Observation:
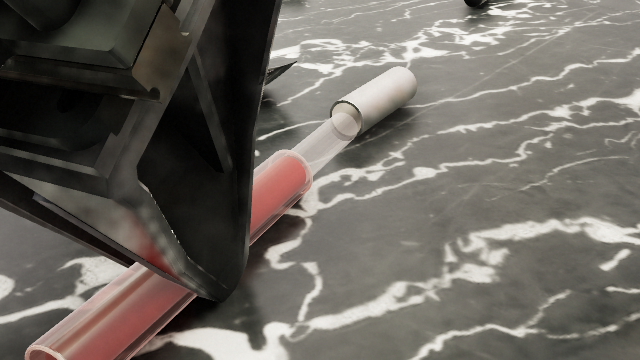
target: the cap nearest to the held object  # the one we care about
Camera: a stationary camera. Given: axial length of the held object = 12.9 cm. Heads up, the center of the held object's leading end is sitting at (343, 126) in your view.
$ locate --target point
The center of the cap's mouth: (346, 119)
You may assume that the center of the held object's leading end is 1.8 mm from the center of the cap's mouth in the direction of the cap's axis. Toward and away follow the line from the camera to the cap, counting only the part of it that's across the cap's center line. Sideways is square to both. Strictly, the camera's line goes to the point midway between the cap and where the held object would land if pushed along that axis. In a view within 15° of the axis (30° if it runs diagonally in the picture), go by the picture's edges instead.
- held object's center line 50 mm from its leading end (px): (267, 192)
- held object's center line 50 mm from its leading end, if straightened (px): (249, 189)

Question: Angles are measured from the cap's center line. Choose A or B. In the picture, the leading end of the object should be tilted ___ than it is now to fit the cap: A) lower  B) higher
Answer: A

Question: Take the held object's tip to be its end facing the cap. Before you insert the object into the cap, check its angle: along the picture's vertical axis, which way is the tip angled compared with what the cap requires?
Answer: Up
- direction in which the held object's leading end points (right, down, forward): [0.46, -0.43, 0.77]

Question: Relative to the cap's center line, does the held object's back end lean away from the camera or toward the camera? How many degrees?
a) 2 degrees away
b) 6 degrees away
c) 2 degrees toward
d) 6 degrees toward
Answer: d

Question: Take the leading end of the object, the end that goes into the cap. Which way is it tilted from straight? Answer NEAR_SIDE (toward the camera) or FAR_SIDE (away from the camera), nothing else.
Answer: FAR_SIDE
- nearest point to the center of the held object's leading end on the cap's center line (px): (343, 121)

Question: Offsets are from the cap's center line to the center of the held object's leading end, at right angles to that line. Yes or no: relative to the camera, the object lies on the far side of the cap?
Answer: Yes

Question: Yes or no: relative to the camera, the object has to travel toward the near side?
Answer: Yes
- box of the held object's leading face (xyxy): [330, 112, 357, 141]
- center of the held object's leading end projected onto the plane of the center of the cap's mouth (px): (346, 125)
